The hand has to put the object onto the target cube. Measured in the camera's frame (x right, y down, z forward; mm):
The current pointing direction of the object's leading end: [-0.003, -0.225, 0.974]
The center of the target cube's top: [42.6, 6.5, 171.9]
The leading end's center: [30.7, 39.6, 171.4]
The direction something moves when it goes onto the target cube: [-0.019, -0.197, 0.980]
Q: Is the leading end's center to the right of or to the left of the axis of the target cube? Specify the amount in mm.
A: 12.0 mm left
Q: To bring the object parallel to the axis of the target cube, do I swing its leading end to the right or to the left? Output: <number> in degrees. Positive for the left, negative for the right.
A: 0.9
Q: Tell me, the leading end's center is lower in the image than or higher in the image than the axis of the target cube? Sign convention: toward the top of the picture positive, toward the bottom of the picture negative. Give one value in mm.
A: -32.3
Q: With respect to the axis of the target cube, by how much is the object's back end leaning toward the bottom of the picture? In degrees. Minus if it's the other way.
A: 1.7
